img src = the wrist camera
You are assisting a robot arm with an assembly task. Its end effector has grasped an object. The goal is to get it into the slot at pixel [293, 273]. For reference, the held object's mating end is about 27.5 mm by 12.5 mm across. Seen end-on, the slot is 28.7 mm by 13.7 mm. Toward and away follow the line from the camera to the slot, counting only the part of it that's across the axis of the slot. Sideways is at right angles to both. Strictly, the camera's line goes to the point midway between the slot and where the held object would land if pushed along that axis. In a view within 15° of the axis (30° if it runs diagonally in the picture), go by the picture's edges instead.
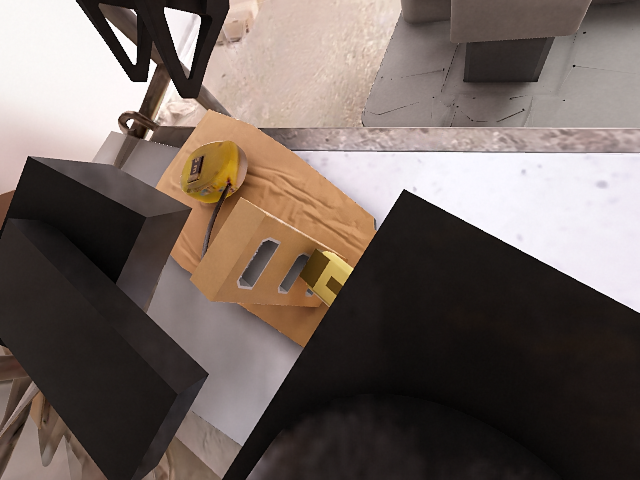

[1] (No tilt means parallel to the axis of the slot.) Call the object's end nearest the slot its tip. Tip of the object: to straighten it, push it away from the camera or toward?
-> Toward

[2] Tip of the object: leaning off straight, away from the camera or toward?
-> Away

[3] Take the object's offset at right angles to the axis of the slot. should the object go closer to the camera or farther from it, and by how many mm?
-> closer to the camera, 6 mm

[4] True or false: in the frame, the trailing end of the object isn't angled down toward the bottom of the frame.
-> False

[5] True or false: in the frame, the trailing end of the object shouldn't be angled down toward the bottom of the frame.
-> True

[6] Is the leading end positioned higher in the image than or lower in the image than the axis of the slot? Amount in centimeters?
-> 1.3 cm higher

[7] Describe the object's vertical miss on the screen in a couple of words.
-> Too far up

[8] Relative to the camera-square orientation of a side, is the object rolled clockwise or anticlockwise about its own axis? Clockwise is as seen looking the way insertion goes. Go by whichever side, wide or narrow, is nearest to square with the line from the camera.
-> anticlockwise
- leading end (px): (313, 263)
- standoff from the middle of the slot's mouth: 0.4 cm
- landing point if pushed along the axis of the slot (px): (308, 260)
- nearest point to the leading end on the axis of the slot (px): (298, 276)
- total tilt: 10 degrees
